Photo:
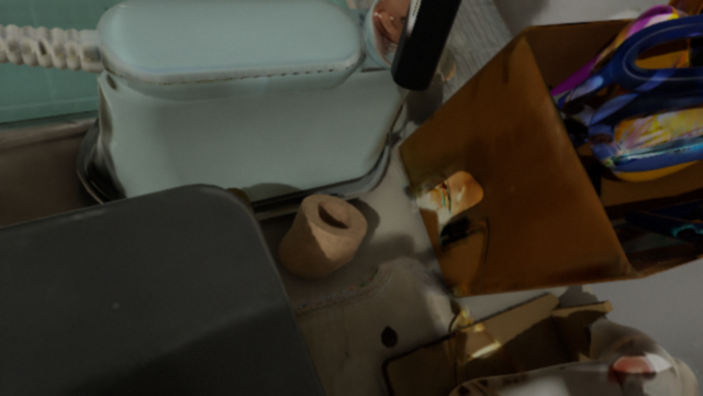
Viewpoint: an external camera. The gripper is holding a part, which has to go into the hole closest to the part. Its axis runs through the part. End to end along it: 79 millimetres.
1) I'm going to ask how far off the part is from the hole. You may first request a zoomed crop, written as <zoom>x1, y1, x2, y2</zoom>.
<zoom>170, 0, 540, 370</zoom>
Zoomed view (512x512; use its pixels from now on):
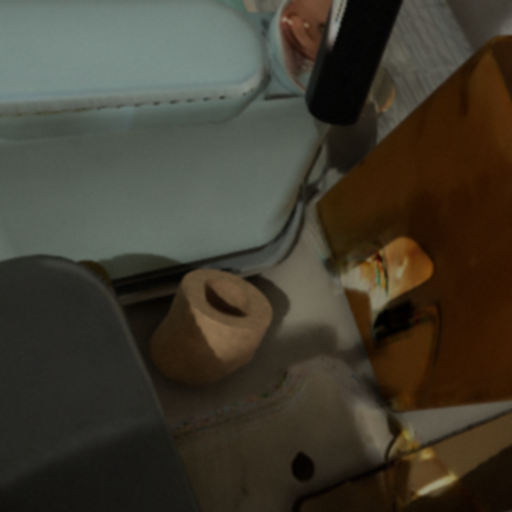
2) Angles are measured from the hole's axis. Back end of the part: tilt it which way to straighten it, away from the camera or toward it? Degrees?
Away from the camera, 14°
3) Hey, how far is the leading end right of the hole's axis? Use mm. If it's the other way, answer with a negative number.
5
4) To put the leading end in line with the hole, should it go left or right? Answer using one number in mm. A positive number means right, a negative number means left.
-5
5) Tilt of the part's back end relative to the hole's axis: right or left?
Left
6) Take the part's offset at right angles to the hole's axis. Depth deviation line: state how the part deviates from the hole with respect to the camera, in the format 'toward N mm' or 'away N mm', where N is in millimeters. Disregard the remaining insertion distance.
toward 4 mm
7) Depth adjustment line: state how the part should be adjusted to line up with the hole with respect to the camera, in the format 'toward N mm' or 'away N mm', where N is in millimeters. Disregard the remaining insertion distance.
away 4 mm
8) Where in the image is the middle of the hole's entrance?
(227, 297)
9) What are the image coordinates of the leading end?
(330, 110)
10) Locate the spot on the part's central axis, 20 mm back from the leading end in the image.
(351, 47)
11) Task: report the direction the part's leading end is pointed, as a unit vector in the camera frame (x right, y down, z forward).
[-0.20, 0.72, 0.66]
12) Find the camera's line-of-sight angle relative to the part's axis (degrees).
66
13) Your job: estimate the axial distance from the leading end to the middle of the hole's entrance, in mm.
80
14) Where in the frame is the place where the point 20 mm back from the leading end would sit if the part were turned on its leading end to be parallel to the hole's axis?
(360, 47)
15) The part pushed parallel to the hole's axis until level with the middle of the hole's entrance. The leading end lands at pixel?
(238, 308)
